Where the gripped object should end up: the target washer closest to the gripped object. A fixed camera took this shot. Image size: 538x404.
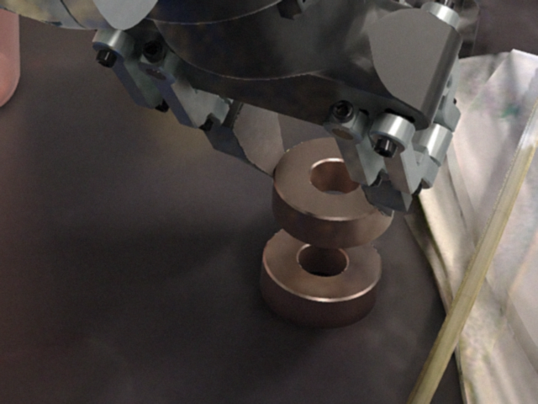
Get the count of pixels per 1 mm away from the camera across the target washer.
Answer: 2.0
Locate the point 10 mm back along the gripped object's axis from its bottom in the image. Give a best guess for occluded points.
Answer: (334, 184)
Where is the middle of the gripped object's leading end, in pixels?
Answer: (332, 207)
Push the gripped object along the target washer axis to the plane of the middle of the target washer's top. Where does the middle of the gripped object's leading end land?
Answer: (325, 253)
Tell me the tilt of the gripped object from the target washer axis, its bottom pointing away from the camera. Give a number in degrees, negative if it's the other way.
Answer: 4
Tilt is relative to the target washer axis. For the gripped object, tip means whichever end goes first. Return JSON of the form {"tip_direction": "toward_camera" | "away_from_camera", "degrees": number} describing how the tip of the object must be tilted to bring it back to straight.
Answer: {"tip_direction": "toward_camera", "degrees": 4}
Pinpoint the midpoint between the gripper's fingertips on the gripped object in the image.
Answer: (336, 188)
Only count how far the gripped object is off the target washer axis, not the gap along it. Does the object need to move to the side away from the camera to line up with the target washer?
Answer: No
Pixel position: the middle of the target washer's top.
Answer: (322, 259)
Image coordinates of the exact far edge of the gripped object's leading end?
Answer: (338, 167)
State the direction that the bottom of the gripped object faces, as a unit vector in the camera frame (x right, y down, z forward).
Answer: [-0.03, 0.74, 0.68]
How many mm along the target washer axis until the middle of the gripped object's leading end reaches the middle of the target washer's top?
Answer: 19.8 mm
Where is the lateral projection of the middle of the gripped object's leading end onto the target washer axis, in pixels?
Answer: (329, 213)
